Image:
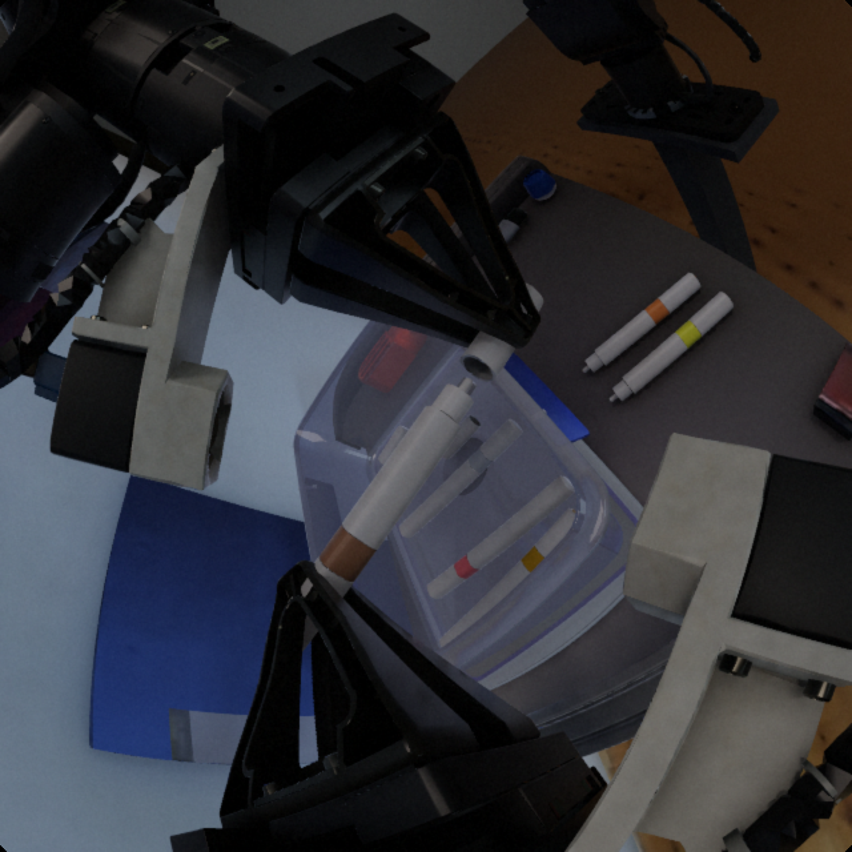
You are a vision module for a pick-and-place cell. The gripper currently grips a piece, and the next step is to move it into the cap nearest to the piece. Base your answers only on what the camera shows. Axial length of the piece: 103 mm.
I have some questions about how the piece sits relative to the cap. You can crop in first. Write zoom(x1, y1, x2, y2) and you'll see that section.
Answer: zoom(360, 330, 530, 500)
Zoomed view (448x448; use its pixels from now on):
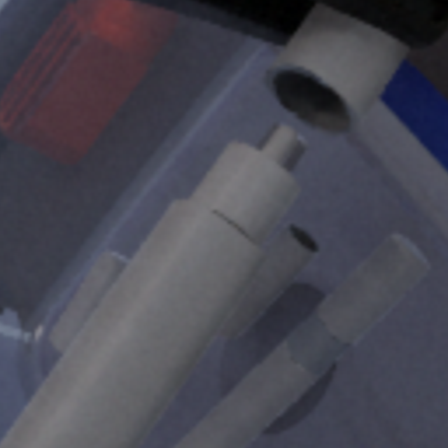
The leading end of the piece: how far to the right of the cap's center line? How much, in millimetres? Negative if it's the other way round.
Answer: -0.1
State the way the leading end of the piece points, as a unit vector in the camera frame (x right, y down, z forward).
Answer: [0.57, -0.80, 0.18]
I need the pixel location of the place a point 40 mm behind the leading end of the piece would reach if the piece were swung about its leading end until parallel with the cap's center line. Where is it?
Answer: [104, 400]
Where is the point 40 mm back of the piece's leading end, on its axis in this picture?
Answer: [100, 400]
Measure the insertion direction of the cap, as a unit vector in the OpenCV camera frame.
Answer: [0.55, -0.79, 0.27]
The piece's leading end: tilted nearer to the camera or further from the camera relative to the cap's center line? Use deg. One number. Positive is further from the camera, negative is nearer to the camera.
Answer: -5
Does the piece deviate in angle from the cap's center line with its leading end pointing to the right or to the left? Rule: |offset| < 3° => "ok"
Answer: ok
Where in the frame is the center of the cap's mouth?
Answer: [311, 101]
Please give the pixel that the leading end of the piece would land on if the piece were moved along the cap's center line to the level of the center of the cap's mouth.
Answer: [311, 101]
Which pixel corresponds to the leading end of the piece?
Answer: [292, 128]
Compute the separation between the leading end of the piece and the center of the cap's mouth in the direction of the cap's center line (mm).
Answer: 4.5 mm
